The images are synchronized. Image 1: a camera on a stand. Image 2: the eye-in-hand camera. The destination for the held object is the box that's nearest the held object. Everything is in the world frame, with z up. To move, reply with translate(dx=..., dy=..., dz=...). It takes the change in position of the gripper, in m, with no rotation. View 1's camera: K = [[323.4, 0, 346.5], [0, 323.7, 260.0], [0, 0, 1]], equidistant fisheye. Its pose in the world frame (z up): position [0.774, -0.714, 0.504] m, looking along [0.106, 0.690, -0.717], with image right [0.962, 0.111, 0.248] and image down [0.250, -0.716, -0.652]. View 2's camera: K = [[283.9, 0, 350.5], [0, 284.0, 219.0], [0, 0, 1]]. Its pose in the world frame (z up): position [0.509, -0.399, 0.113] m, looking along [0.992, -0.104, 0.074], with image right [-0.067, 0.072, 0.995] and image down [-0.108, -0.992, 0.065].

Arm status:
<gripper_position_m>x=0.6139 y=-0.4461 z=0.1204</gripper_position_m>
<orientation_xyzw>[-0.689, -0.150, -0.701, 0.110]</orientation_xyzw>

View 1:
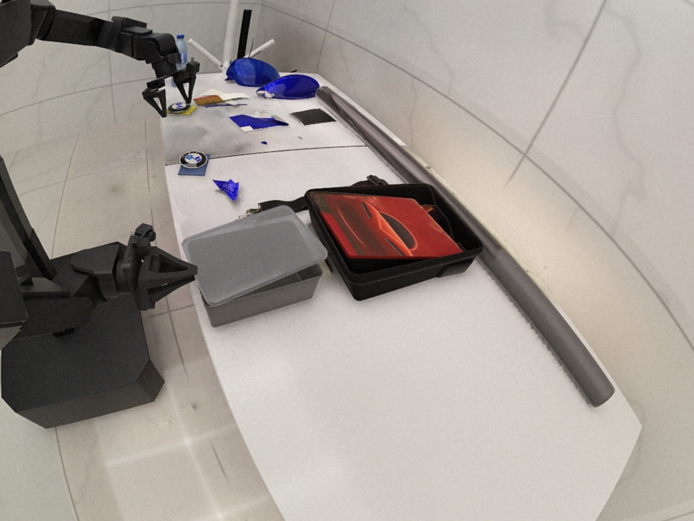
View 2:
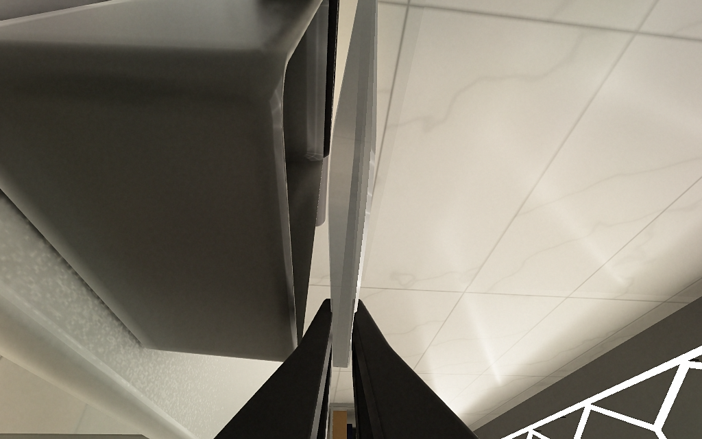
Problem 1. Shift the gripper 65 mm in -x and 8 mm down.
translate(dx=-0.0650, dy=0.0000, dz=-0.0080)
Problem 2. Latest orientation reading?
[-0.689, -0.150, -0.701, 0.110]
